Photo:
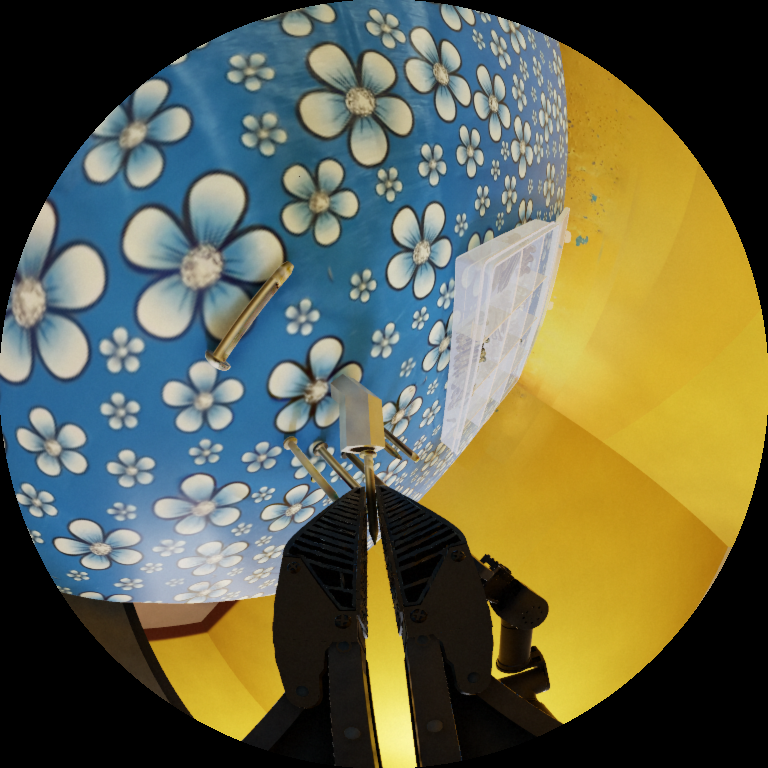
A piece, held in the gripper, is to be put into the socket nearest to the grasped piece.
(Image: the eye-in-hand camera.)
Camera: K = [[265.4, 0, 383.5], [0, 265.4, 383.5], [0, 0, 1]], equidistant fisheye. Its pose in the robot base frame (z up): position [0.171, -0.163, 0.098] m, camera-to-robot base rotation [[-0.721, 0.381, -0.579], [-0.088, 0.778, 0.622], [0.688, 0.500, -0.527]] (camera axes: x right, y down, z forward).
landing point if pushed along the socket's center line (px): (367, 448)

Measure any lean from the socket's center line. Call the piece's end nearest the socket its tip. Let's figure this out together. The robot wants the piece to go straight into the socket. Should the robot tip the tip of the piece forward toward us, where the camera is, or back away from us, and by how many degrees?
Forward toward us, 10 degrees.
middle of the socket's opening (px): (362, 449)
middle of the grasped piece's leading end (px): (367, 451)

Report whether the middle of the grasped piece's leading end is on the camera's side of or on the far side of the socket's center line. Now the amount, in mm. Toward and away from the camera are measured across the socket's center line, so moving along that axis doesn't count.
Hard to tell from this view: somewhere between 9 mm to the camera's side and 2 mm to the far side. I'd look again from closer, or from another side.
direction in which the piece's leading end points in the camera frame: [-0.09, -0.81, 0.58]

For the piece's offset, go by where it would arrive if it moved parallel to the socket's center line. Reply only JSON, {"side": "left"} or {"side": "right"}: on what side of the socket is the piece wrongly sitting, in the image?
{"side": "right"}

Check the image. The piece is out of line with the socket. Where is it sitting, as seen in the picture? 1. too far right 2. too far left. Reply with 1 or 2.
1

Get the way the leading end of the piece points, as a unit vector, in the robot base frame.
[-0.58, -0.26, -0.77]
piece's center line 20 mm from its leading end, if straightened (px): (370, 489)

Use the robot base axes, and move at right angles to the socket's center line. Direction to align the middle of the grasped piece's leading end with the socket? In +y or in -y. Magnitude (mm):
Hard to tell from this view: somewhere between 1 mm -y and 11 mm +y. A closer look or another angle would help.
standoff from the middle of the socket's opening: 1 mm

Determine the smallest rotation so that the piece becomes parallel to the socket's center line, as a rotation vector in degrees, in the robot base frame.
[-8, 0, 6]
